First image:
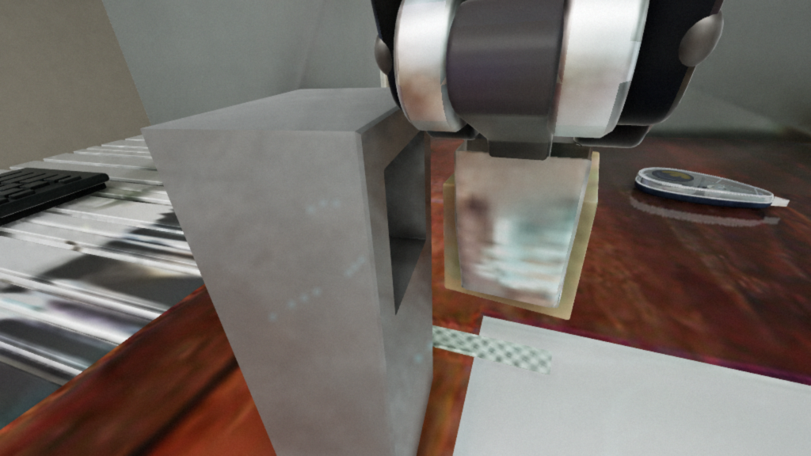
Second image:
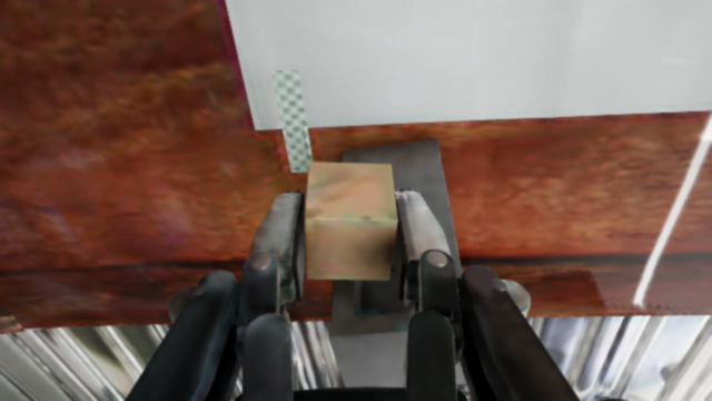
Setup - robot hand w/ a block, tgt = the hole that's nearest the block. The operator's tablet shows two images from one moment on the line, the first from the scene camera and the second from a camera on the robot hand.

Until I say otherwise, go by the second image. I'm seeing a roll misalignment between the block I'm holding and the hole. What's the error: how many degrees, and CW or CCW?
2.3° CCW

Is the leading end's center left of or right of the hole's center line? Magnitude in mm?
Left, 15.9 mm

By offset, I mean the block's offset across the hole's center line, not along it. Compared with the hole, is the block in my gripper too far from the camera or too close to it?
It's too far from the camera.

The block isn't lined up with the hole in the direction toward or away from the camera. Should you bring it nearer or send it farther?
Nearer

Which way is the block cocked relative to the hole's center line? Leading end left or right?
Left

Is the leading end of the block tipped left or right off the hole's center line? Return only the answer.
Left

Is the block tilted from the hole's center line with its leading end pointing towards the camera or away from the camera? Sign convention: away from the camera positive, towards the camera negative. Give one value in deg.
2.5
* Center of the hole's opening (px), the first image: (410, 214)
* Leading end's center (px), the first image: (462, 213)
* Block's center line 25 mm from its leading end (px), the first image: (562, 229)
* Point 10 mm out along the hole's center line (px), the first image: (455, 217)
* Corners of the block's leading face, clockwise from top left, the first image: (480, 143), (476, 232), (444, 288), (441, 183)
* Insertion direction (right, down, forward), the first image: [-0.97, -0.08, 0.24]
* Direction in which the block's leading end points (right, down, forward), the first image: [-0.89, -0.17, 0.42]
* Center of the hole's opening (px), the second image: (396, 277)
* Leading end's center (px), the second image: (347, 249)
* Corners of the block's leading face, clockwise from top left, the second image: (310, 220), (384, 222), (389, 281), (305, 279)
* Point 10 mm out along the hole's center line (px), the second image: (393, 259)
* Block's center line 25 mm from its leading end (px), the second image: (350, 199)
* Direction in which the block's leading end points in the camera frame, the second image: [-0.05, 0.74, 0.67]
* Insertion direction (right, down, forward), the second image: [0.16, 0.75, 0.65]
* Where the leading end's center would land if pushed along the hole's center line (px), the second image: (351, 266)
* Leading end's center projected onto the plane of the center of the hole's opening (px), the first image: (426, 210)
